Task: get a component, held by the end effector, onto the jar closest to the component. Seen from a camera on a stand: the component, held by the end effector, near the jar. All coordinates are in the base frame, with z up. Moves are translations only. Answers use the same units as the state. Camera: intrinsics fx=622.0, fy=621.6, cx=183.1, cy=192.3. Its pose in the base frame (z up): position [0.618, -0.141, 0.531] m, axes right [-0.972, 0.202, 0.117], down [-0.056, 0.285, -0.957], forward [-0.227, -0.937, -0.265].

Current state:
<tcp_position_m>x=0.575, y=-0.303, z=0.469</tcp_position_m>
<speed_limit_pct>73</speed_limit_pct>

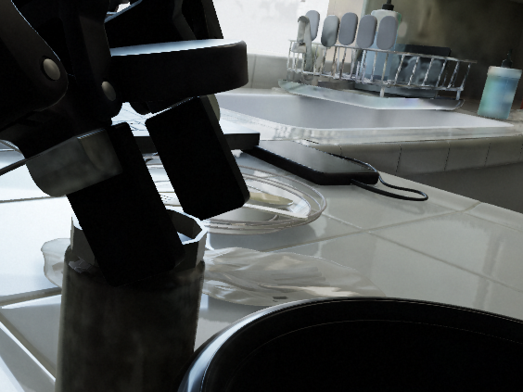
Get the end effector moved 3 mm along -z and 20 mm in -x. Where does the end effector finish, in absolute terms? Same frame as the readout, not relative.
x=0.555, y=-0.303, z=0.466
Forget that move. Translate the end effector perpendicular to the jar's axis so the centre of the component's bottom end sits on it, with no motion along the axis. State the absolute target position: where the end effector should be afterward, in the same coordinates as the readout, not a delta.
x=0.578, y=-0.303, z=0.469
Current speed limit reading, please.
73%
